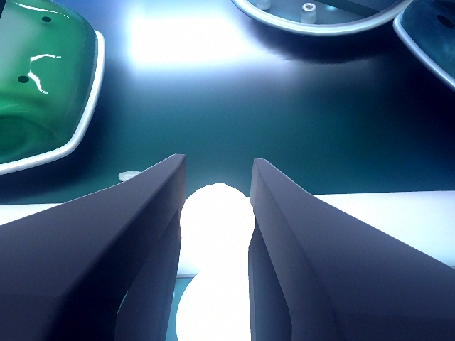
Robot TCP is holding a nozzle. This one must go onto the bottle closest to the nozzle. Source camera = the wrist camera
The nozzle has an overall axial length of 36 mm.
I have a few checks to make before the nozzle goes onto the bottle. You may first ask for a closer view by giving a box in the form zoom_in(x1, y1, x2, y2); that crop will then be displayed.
zoom_in(50, 61, 330, 341)
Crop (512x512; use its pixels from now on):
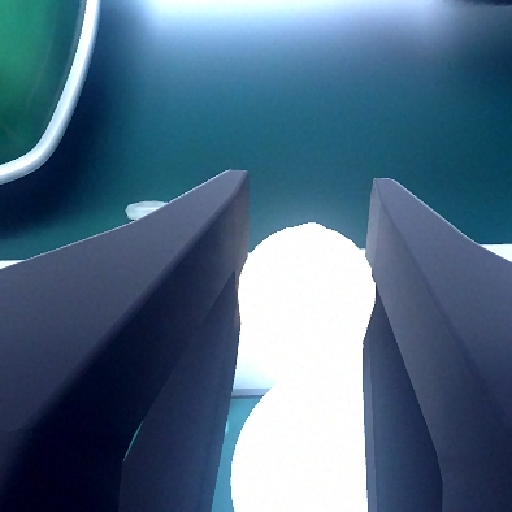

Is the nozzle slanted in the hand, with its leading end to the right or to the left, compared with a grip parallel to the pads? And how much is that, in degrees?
right, 1°

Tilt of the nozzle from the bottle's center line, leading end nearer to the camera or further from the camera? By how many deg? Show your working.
If it were straight, the nozzle would be seen about 30° from end-on
It's seen about 14° from end-on
Its top leans 30 - 14 = 16° nearer to the camera, so its leading end points further from the camera
So: further, 16°

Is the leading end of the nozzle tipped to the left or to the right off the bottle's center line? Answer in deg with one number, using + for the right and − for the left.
-2

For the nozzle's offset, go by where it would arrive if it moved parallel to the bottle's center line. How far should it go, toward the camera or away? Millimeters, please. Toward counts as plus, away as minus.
+3.9 mm

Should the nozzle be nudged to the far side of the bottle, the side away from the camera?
No
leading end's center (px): [303, 324]
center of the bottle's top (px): [360, 406]
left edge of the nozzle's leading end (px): [241, 327]
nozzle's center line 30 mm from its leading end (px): [302, 256]
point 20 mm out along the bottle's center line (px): [359, 341]
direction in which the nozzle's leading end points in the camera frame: [-0.02, 0.37, 0.93]

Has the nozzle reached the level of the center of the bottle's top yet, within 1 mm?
no
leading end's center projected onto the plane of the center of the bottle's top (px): [310, 385]
